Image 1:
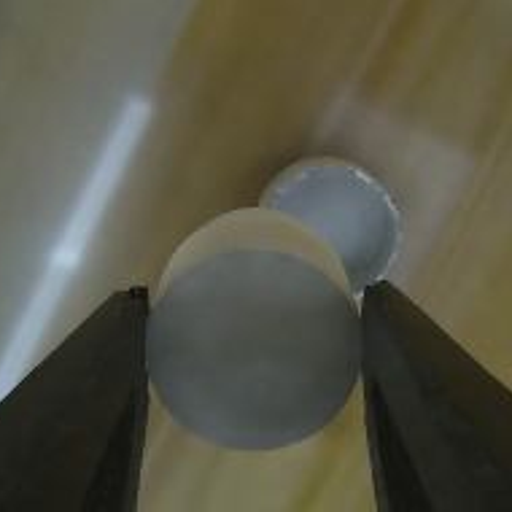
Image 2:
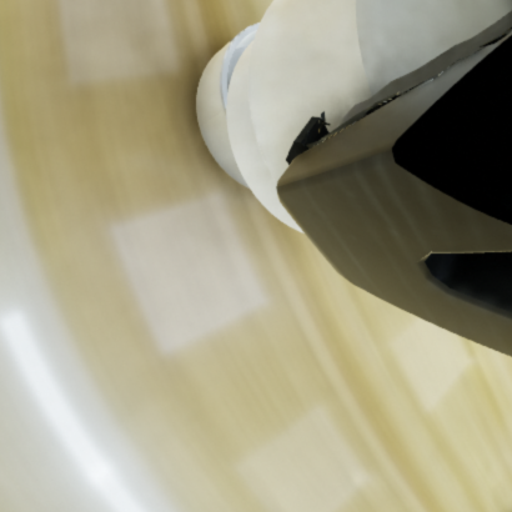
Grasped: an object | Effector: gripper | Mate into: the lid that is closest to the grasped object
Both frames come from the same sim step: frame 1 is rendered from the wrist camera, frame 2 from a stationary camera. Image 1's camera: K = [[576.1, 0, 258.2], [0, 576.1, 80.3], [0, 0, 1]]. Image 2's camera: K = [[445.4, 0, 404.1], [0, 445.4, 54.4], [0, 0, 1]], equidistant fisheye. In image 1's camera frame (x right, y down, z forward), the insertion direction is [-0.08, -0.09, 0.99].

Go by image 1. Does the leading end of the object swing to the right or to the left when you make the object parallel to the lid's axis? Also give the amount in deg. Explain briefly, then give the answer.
Leading end at [255, 279]
20 mm back along its center line: [254, 339]
If it were straight, that would be at [263, 334]
The difference has a component of 10.8 px to the left
At about 6.35 px/mm, that's 10.8 / 6.35 = 1.7 mm
Its tail end leans asin(1.7 / 20) = 5° that way, so its leading end points to the right
=> 5 degrees left
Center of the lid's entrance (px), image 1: [329, 236]
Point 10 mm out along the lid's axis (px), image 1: [339, 253]
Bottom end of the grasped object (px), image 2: [326, 125]
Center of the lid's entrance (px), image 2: [298, 99]
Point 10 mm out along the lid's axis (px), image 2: [331, 79]
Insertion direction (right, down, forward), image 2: [-0.75, 0.41, 0.53]
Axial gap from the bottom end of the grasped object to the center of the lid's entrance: 21.4 mm
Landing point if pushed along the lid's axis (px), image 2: [244, 164]
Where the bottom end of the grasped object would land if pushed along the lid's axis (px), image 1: [248, 239]
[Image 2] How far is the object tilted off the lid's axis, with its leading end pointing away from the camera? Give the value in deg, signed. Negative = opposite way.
3
